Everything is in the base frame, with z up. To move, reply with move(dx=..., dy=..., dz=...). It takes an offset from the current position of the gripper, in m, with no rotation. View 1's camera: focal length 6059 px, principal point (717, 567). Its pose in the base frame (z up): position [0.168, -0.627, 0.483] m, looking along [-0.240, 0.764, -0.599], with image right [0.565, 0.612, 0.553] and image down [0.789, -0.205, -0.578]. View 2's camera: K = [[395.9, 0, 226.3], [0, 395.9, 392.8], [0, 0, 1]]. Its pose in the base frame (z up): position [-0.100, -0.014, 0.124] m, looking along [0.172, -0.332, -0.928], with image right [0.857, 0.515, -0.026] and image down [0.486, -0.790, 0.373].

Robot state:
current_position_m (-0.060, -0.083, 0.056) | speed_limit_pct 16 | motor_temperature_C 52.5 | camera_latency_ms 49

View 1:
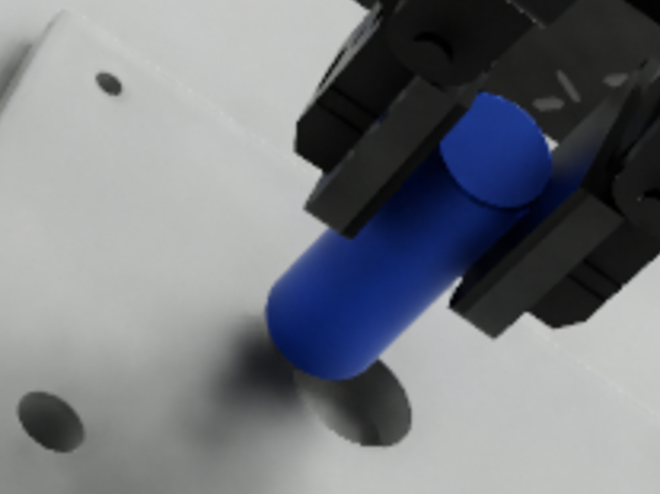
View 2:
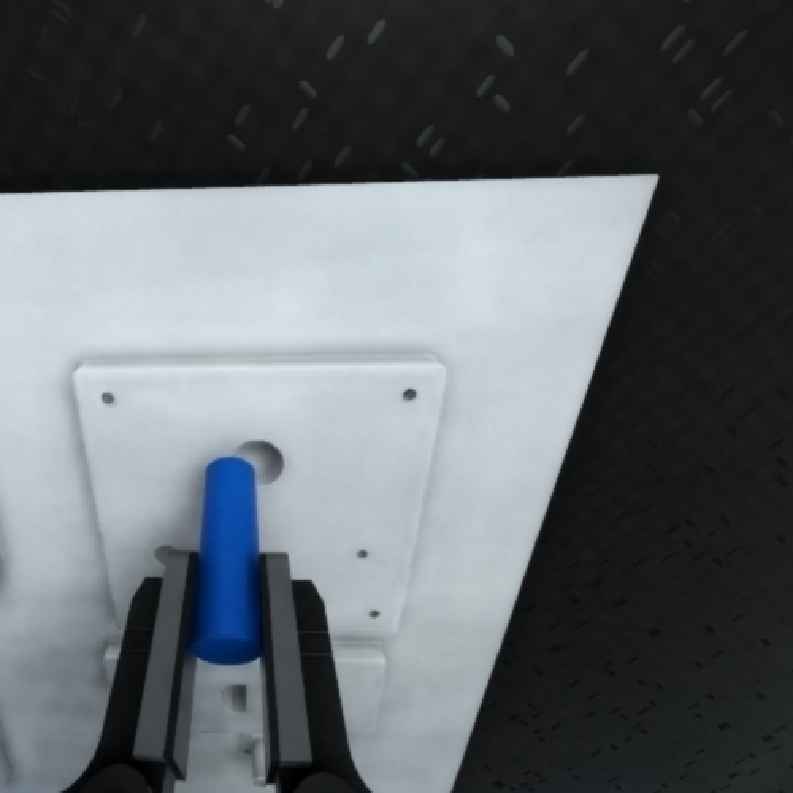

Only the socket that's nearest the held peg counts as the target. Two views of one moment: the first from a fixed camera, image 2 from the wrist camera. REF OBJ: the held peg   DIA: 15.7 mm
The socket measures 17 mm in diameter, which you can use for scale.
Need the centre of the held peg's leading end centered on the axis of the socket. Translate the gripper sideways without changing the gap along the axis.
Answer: move(dx=0.007, dy=0.004, dz=0.000)
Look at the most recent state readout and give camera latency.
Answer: 49 ms
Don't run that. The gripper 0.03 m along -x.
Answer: move(dx=-0.030, dy=0.000, dz=0.000)
